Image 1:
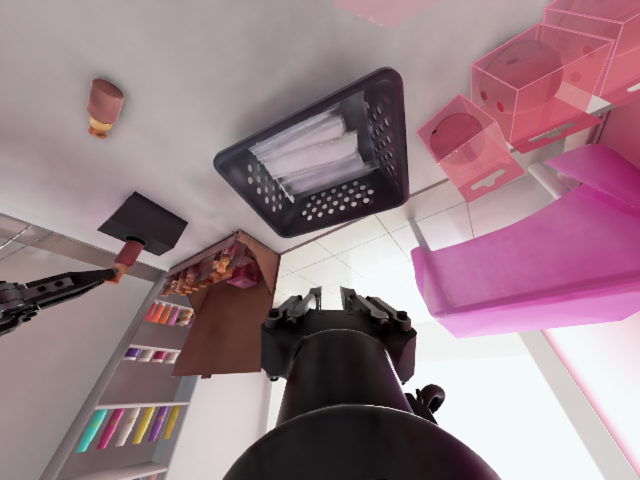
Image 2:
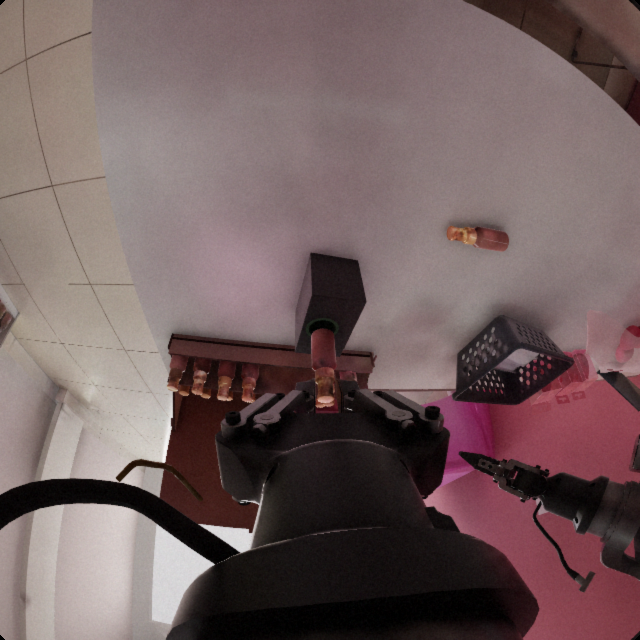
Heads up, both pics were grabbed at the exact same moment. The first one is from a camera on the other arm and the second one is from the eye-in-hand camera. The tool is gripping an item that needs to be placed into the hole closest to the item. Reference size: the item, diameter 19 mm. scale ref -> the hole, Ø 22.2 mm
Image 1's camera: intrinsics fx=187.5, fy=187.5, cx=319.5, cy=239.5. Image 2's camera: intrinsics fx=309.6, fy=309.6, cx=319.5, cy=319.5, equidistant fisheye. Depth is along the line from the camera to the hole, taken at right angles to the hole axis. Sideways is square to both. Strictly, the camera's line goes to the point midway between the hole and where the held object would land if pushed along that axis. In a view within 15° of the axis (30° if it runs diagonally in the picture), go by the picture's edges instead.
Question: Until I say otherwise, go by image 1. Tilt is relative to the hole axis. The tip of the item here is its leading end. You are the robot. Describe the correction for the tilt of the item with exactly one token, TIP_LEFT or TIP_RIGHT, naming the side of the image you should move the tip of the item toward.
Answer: TIP_RIGHT
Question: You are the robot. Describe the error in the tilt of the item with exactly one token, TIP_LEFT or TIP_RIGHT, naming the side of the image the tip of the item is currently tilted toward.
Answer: TIP_LEFT
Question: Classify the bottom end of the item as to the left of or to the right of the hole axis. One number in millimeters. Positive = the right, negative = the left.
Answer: 2
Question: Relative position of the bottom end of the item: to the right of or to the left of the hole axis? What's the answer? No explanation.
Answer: Right
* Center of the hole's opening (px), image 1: [135, 240]
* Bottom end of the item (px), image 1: [135, 243]
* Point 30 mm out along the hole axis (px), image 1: [121, 259]
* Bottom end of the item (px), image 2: [322, 334]
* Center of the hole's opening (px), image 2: [322, 329]
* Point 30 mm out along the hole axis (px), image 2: [323, 359]
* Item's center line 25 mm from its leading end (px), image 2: [324, 360]
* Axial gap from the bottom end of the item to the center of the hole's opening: 4 mm
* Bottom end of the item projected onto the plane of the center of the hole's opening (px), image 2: [322, 330]
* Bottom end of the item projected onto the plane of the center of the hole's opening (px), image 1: [137, 241]
